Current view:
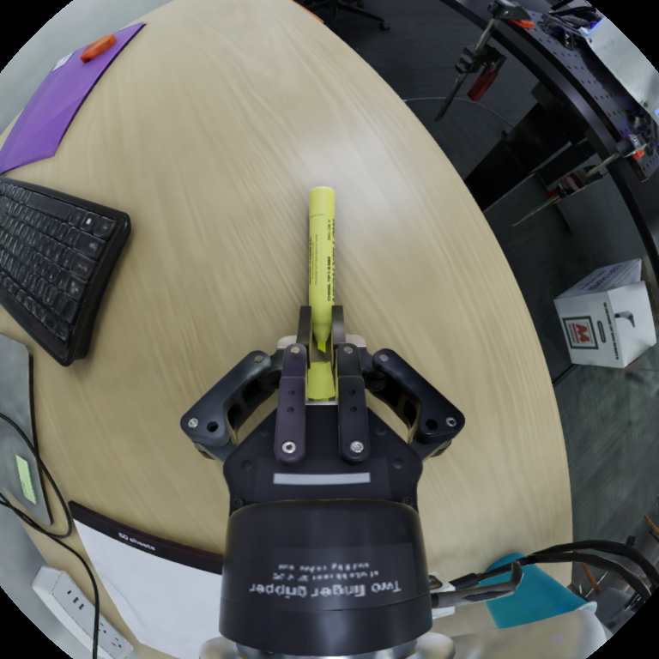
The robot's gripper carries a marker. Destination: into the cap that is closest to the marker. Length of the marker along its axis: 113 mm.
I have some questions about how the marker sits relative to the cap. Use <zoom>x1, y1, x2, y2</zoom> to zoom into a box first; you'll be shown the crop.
<zoom>270, 300, 370, 400</zoom>
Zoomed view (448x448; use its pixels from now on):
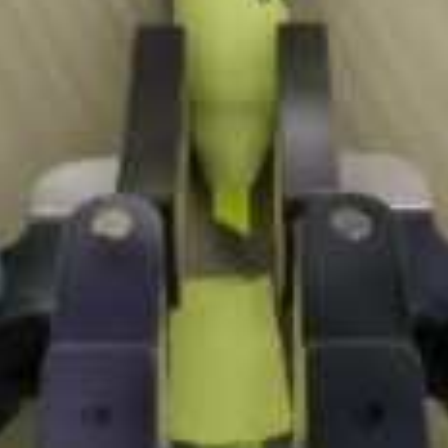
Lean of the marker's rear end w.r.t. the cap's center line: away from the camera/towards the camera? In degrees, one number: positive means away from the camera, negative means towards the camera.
-4
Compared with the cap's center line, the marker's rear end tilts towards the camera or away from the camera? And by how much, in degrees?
Towards, 4°
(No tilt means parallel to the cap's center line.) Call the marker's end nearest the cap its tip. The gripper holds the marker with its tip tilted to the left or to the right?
The tip is tilted to the left.
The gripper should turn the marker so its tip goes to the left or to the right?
So the tip goes to the right.
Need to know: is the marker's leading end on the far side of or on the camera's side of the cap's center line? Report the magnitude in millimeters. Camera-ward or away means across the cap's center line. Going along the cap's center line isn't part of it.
Unclear from this view: probably between 9 mm to the camera's side and 18 mm to the far side. A closer look or another angle would help.
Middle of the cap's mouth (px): (220, 281)
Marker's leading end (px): (237, 233)
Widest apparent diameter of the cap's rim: 89 px
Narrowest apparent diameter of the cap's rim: 8 px
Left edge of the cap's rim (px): (175, 283)
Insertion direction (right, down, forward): [0.06, 1.00, -0.03]
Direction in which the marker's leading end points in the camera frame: [0.00, 1.00, 0.04]
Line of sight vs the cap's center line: 85°
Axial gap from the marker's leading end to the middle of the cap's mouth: 7 mm
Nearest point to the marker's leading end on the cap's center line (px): (217, 235)
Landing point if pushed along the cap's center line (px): (240, 278)
